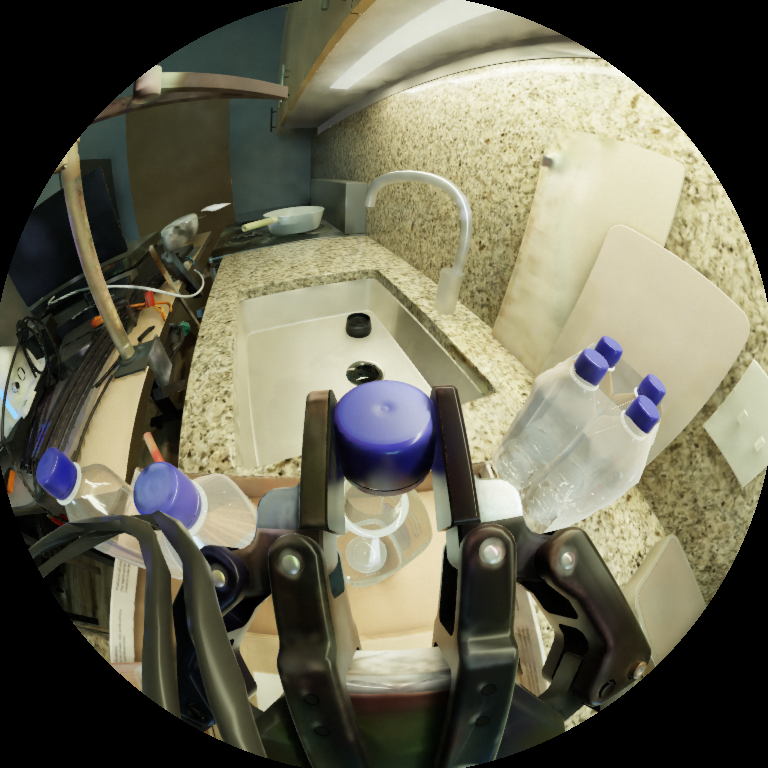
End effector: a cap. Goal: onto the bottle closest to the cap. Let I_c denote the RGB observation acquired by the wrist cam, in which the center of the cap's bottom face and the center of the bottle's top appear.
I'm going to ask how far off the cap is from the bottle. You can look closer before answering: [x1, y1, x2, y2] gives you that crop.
[310, 380, 490, 560]
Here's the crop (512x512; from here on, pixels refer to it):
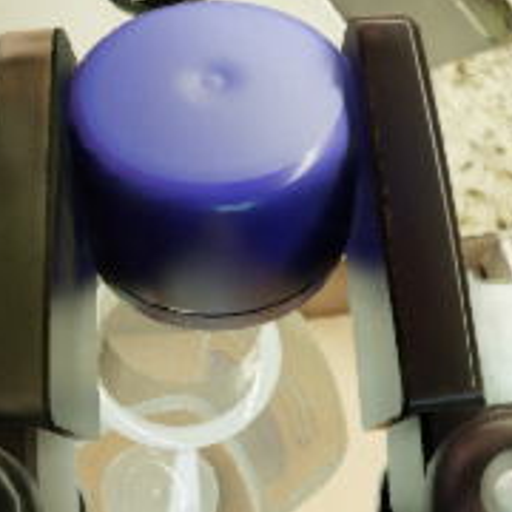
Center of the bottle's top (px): [182, 305]
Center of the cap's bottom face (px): [216, 222]
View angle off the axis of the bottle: 23°
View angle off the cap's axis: 37°
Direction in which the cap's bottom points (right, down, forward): [0.02, 0.79, 0.61]
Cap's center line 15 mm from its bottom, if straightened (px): [228, 146]
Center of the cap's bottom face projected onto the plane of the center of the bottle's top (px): [202, 306]

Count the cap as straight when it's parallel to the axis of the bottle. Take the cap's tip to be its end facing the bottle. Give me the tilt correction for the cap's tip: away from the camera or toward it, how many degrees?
Away from the camera, 7°

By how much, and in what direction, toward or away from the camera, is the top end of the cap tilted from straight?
7° away from the camera

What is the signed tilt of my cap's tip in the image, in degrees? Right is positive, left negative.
6°
